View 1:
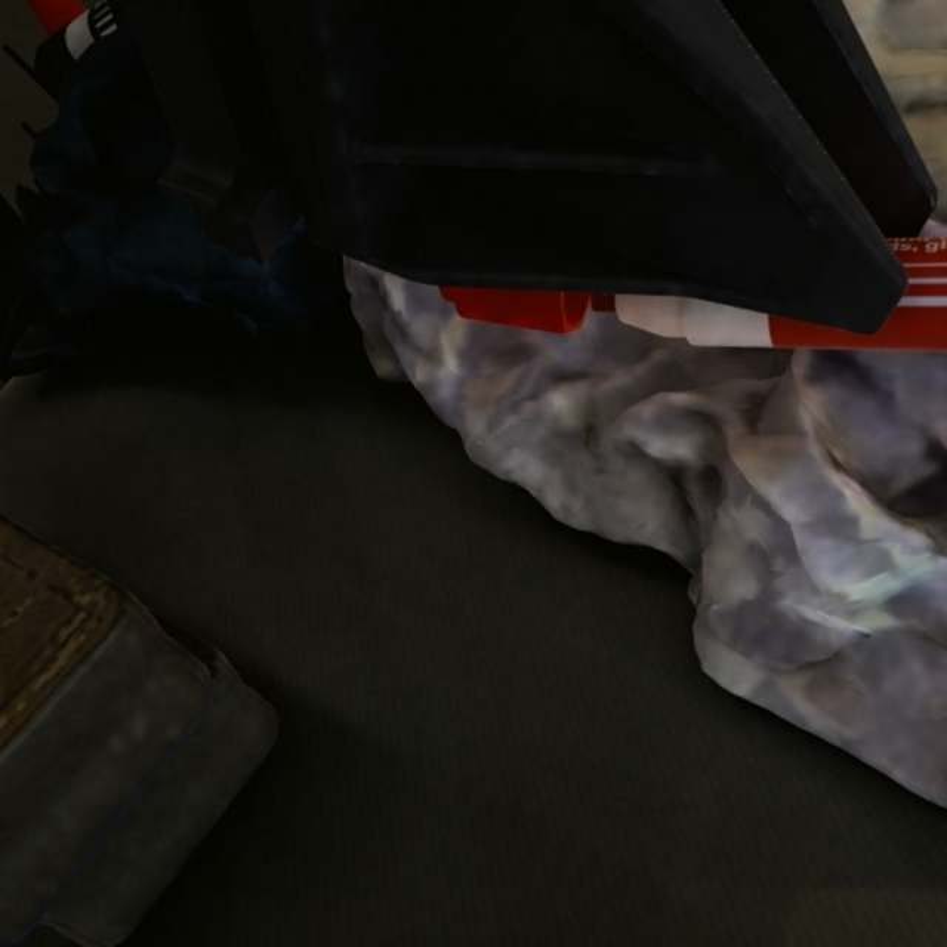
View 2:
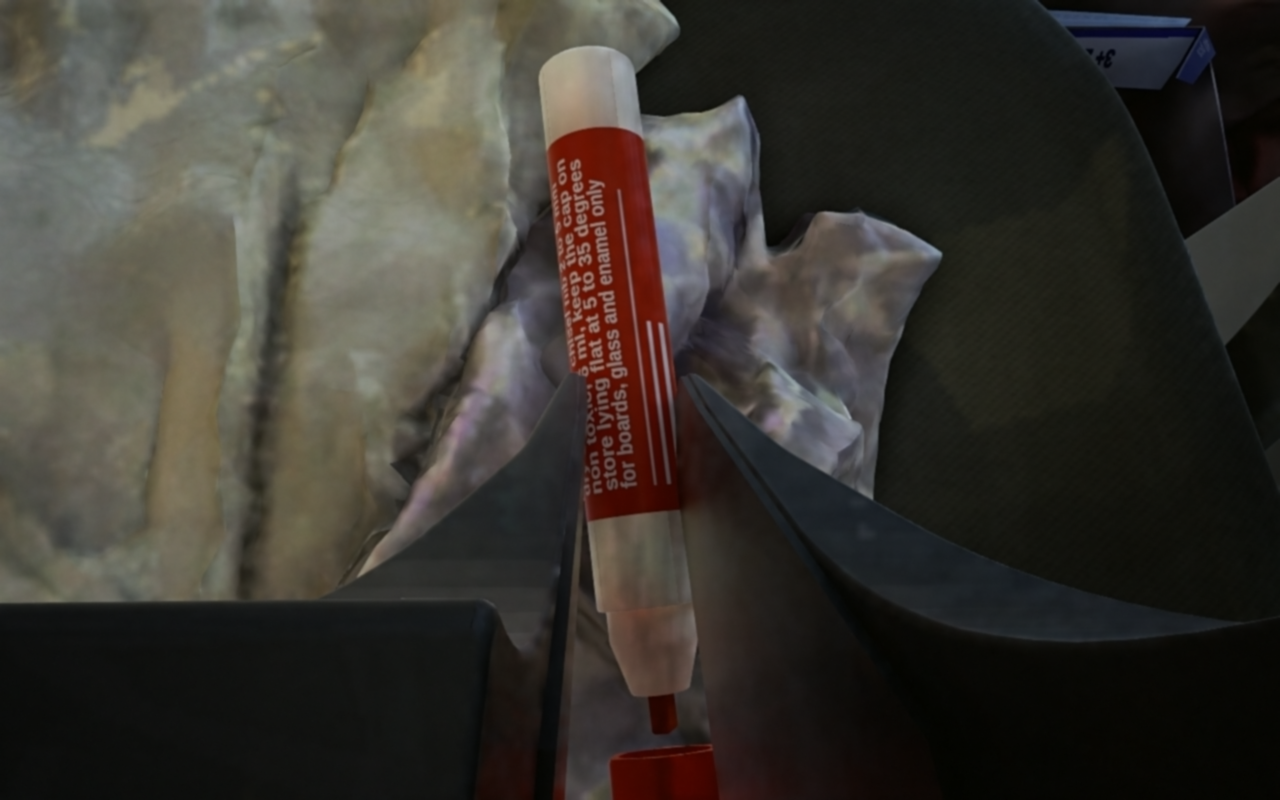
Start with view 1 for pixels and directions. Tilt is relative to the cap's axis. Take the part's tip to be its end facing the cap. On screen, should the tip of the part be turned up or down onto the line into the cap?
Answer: up

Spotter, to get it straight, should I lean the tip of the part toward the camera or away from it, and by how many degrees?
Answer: Toward the camera, 4°

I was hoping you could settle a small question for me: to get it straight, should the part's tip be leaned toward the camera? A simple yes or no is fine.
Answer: Yes

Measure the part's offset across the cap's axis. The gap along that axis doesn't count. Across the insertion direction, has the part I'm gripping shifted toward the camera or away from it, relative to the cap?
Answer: It has shifted away from the camera.

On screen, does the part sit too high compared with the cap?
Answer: No

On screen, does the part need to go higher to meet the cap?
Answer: Yes

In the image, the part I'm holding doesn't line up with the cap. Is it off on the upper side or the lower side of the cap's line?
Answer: lower
